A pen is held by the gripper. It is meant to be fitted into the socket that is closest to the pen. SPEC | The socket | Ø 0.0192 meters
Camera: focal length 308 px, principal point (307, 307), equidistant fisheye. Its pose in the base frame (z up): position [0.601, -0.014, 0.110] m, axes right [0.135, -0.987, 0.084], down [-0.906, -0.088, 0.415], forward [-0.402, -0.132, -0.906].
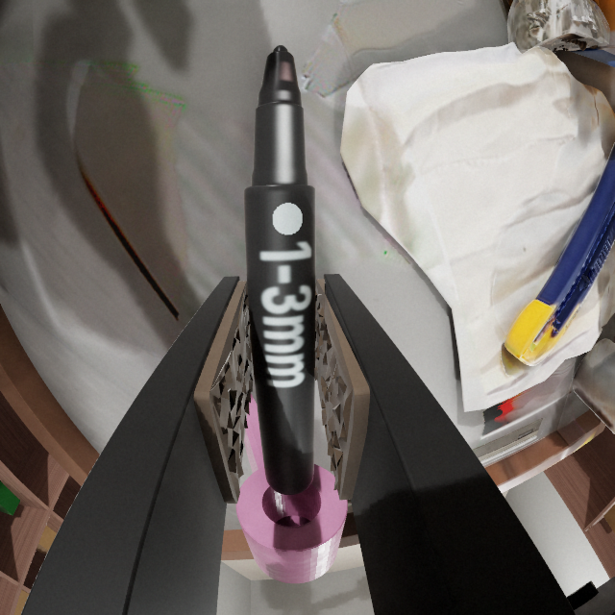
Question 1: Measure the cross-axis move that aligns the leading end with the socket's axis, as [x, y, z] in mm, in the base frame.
[0.0, -0.1, 7.5]
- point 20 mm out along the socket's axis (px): (289, 467)
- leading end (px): (289, 479)
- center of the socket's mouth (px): (291, 501)
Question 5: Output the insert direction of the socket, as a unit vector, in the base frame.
[-0.99, -0.13, 0.00]
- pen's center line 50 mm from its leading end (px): (283, 346)
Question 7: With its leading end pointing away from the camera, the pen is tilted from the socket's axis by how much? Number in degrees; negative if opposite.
-6
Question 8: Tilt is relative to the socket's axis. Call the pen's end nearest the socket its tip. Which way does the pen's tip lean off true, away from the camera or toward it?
Toward
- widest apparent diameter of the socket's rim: 59 px
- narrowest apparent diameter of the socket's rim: 48 px
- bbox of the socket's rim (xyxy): [261, 478, 321, 526]
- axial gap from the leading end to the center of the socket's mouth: 3 mm
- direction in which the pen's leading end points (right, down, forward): [0.00, 0.95, 0.31]
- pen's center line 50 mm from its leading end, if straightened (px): (283, 357)
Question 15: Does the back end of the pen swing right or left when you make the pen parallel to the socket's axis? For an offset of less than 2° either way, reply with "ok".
ok
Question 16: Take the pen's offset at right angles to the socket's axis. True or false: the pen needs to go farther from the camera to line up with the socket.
False
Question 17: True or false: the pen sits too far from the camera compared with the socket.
True
